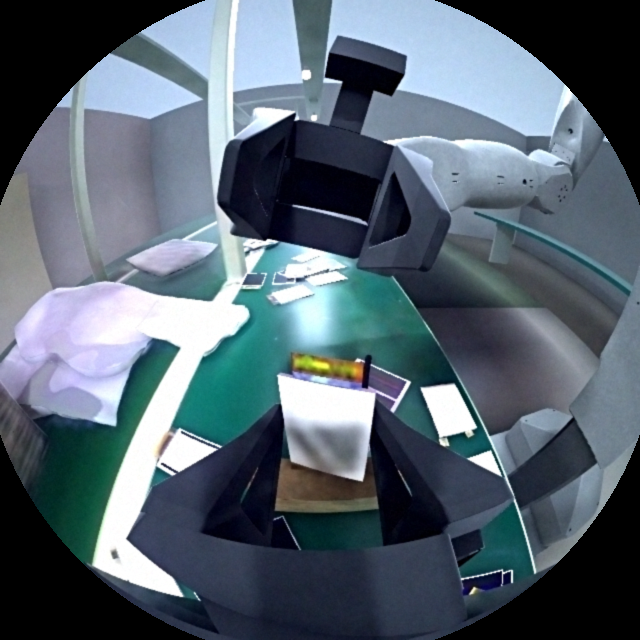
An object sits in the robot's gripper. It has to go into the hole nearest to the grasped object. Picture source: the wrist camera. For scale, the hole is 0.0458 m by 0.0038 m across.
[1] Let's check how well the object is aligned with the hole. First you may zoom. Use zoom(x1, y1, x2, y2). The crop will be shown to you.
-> zoom(240, 310, 470, 540)
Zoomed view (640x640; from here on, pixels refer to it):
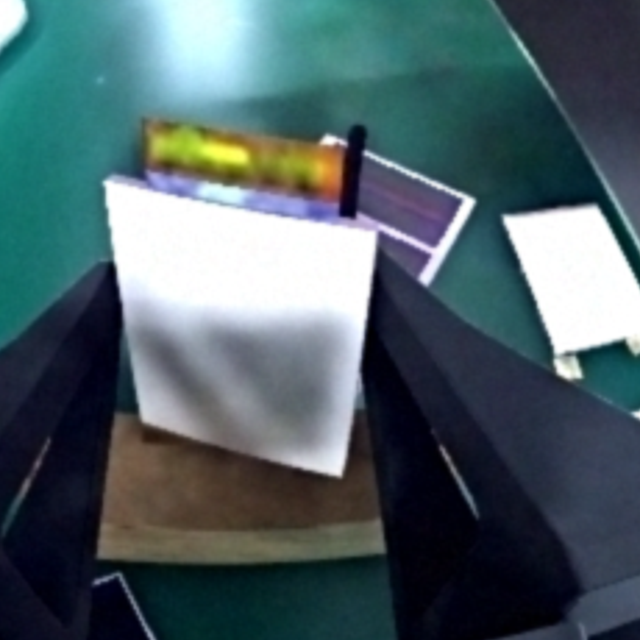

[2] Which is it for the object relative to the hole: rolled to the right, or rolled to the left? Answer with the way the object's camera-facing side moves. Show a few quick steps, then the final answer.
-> Across its lower end, its midline runs from (144,417) to (343,473)
Matched to the hole, that would run from (133,446) to (345,441)
So it's rolled about 22° to the left
Answer: left

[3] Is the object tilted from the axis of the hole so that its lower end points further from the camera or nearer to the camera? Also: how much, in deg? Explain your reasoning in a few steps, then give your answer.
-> If it were straight, the object would be seen about 20° from end-on
It's seen about 35° from end-on
Its top leans 35 - 20 = 15° further from the camera, so its lower end points nearer to the camera
Answer: nearer, 15°

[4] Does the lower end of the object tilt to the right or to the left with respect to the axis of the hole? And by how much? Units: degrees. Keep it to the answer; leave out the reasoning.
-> right, 1°

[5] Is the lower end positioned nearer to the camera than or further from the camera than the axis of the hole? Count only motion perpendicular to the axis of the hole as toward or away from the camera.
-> nearer

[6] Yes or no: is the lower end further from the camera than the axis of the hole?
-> no

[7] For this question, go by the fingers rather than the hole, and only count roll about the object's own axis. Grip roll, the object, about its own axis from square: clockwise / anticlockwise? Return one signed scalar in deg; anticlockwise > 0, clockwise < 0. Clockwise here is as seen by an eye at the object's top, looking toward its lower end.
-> -21

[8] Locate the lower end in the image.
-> (239,447)

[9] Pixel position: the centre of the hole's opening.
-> (243,437)

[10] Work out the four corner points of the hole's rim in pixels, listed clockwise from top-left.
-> (141,428), (344,424), (346,439), (140,443)

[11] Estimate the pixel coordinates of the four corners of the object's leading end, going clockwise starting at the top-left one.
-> (147,413), (344,468), (341,478), (141,421)

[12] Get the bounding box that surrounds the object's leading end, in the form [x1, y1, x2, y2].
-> [141, 413, 344, 478]

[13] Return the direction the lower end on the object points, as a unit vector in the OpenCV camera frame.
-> [0.02, 0.95, 0.31]

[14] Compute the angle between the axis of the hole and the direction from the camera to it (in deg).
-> 21°

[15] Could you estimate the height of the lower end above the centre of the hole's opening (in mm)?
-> 8.2 mm

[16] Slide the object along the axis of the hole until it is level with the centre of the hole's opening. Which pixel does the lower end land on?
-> (239,459)
